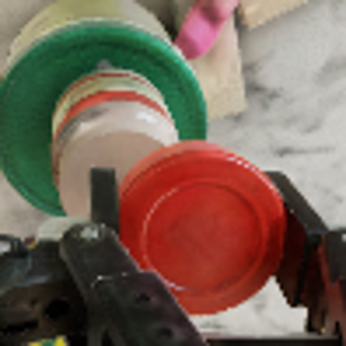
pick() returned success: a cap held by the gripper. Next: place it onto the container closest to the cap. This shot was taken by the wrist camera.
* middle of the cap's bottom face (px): [191, 219]
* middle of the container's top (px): [121, 187]
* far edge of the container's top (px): [135, 237]
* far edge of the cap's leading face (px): [209, 291]
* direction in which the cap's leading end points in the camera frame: [-0.03, -0.24, 0.97]
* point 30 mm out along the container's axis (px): [131, 242]
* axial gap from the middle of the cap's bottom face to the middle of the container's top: 28.8 mm
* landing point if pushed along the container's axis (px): [173, 169]
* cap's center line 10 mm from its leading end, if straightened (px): [198, 241]
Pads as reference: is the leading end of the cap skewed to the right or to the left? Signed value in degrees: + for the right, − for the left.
1
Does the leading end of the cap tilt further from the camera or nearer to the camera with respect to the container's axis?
further
